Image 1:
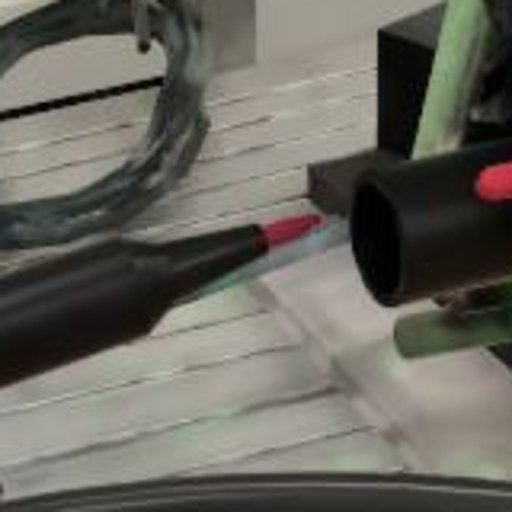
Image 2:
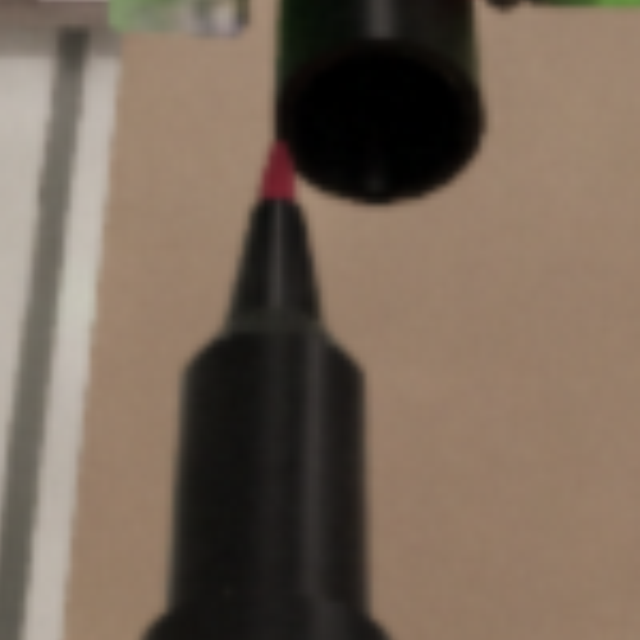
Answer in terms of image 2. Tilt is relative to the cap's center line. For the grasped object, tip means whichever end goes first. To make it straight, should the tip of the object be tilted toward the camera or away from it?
The tip should be tilted 7° away from the camera.
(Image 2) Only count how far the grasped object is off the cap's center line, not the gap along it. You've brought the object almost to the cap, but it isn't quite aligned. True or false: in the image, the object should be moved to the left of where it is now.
False
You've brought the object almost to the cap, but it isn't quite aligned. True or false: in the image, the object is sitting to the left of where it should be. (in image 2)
True
